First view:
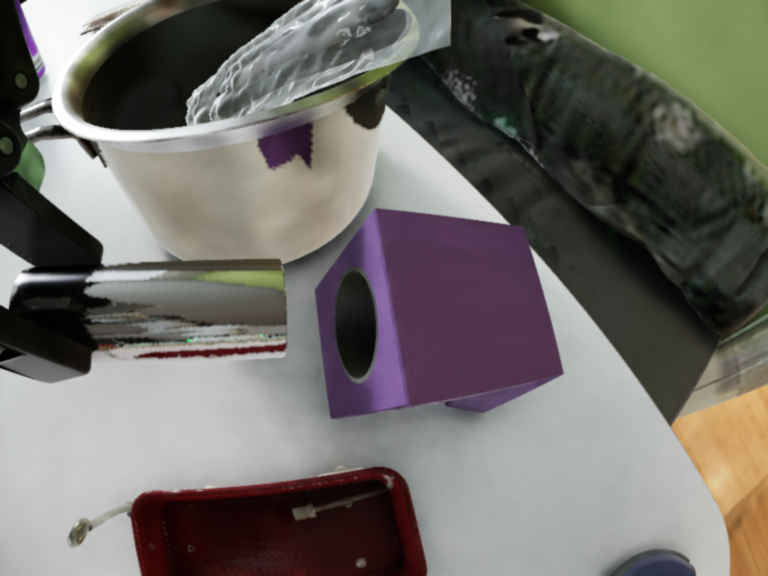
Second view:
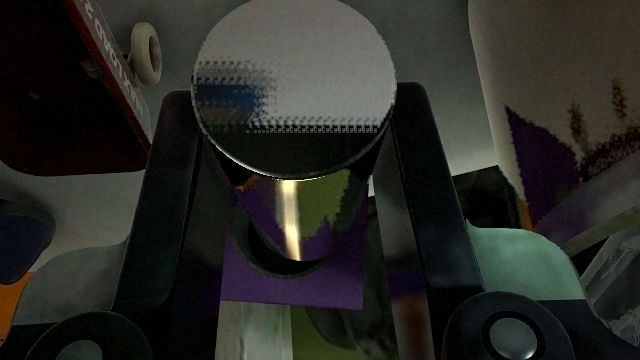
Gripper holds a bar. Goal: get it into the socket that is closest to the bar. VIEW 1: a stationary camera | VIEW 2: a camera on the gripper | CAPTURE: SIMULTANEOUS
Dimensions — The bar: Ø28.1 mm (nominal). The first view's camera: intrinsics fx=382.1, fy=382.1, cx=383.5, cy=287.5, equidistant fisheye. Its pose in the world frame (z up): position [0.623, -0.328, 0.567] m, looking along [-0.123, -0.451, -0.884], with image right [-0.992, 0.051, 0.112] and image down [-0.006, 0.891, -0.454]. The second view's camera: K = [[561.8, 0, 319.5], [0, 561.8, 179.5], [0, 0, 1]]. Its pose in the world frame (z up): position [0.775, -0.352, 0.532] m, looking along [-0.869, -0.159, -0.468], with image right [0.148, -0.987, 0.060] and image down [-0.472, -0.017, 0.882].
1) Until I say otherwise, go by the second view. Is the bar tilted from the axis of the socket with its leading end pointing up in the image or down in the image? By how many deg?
Down, 5°
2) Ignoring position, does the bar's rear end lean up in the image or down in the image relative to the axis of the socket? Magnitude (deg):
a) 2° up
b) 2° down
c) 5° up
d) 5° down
c
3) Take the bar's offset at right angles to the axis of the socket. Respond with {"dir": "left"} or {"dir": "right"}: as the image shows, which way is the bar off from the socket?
{"dir": "right"}
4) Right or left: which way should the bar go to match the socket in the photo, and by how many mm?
Left, 6.1 mm
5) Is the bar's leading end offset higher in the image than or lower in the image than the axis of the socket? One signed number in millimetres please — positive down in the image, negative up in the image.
-0.8
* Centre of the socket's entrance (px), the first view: (353, 324)
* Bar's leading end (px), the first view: (280, 307)
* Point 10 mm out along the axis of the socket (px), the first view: (320, 325)
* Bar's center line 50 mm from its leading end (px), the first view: (111, 313)
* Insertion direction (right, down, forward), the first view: [0.90, 0.00, 0.44]
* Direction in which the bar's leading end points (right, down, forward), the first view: [0.93, -0.03, 0.37]
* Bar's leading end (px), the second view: (304, 209)
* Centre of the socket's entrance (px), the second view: (285, 221)
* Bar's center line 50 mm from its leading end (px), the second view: (299, 148)
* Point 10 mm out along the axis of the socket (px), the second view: (283, 217)
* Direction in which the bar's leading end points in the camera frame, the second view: [-0.01, 0.27, 0.96]
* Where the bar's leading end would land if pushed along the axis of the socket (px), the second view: (305, 218)
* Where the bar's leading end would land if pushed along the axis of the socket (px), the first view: (349, 306)
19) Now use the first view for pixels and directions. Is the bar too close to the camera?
No.
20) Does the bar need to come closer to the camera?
Yes.
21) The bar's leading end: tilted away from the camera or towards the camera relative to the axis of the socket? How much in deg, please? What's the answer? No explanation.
Towards, 5°
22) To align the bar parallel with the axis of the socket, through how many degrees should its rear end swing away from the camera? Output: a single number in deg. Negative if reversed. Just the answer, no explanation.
-5
